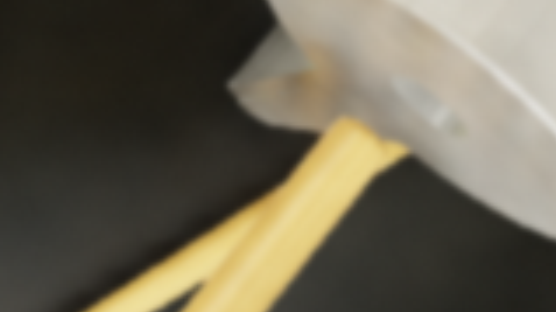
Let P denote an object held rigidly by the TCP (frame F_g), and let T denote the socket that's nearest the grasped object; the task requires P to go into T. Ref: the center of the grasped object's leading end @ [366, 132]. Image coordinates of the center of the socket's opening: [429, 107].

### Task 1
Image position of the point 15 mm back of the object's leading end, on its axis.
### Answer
[283, 236]
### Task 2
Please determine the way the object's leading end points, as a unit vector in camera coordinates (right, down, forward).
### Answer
[0.62, -0.78, 0.01]
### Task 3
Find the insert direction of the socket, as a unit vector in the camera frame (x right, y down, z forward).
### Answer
[0.63, -0.78, 0.00]
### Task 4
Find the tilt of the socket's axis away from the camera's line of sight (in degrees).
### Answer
76 deg
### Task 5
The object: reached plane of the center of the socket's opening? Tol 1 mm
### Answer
no
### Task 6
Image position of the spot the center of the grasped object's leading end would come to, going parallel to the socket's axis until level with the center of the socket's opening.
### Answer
[398, 93]
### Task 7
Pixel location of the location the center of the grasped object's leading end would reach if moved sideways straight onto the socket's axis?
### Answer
[397, 147]
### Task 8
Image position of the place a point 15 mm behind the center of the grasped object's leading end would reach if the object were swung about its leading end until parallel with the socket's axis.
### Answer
[282, 236]
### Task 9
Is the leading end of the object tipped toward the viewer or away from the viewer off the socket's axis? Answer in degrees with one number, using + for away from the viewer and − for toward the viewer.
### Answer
1
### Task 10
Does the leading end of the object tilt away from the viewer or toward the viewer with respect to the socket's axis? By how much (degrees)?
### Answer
away, 1 deg
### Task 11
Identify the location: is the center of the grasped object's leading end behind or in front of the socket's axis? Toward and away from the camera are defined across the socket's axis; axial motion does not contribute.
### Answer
behind
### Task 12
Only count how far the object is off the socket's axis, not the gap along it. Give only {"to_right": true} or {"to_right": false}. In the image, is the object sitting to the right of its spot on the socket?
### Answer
{"to_right": false}
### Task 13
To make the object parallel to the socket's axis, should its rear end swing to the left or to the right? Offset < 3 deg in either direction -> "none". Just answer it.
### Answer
none
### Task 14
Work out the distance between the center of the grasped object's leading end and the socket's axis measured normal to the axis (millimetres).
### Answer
5 mm
